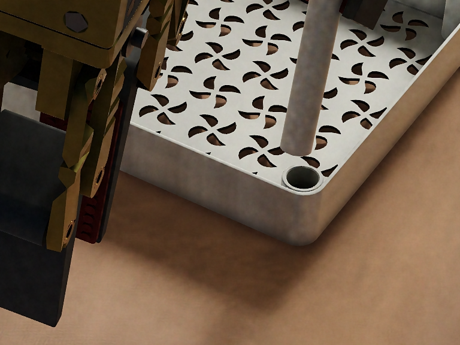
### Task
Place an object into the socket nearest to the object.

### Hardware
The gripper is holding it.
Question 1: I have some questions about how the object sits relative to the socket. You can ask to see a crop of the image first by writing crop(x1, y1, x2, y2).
crop(210, 50, 380, 220)
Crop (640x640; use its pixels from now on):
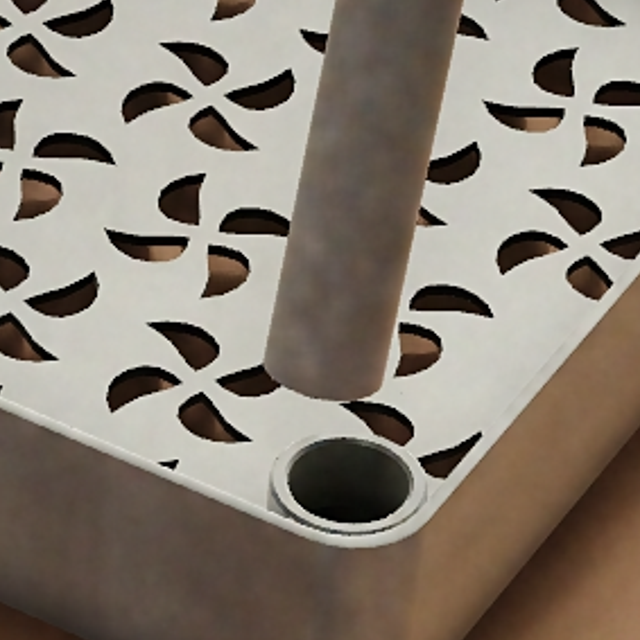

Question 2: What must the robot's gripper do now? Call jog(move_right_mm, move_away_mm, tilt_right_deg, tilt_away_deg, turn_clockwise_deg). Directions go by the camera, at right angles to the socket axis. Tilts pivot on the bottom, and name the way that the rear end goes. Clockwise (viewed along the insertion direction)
jog(3.6, -0.3, -6, -14, 0)
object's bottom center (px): (322, 373)
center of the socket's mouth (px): (348, 480)
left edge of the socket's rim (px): (287, 475)
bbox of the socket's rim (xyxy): [287, 440, 410, 521]
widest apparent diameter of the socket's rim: 123 px
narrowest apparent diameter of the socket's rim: 80 px
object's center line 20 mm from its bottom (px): (359, 195)
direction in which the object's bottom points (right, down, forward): [-0.16, 0.87, 0.47]
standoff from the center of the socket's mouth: 14 mm
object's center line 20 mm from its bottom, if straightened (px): (335, 218)
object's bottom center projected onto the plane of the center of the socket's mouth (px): (313, 475)
